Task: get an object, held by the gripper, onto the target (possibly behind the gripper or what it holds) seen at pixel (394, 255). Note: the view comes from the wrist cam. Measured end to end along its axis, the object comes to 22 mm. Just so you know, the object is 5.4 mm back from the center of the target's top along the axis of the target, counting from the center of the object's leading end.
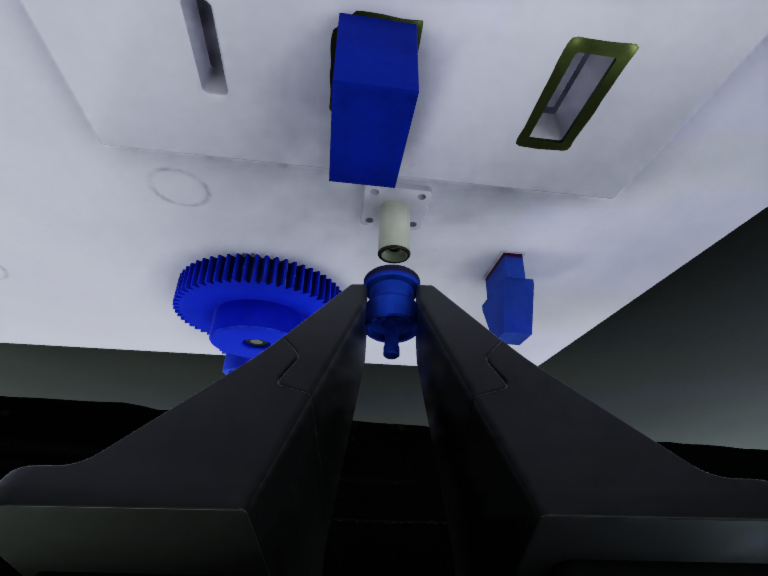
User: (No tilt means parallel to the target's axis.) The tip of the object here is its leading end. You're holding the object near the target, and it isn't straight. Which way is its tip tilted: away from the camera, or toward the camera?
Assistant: away

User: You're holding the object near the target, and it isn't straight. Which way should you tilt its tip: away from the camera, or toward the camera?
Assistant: toward

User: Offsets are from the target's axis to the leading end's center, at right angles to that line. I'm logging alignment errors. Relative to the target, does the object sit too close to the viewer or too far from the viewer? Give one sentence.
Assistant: It sits too far from the viewer.

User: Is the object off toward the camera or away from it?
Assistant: away

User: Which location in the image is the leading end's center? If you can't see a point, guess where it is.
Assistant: (391, 280)

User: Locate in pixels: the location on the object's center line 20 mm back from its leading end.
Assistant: (391, 347)

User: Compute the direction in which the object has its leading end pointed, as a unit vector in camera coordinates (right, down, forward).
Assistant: [0.02, -0.79, 0.61]

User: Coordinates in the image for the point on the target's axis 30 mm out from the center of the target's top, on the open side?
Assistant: (393, 367)

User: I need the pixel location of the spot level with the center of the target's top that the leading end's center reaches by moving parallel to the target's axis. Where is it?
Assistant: (391, 263)

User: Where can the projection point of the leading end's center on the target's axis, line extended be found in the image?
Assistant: (394, 273)
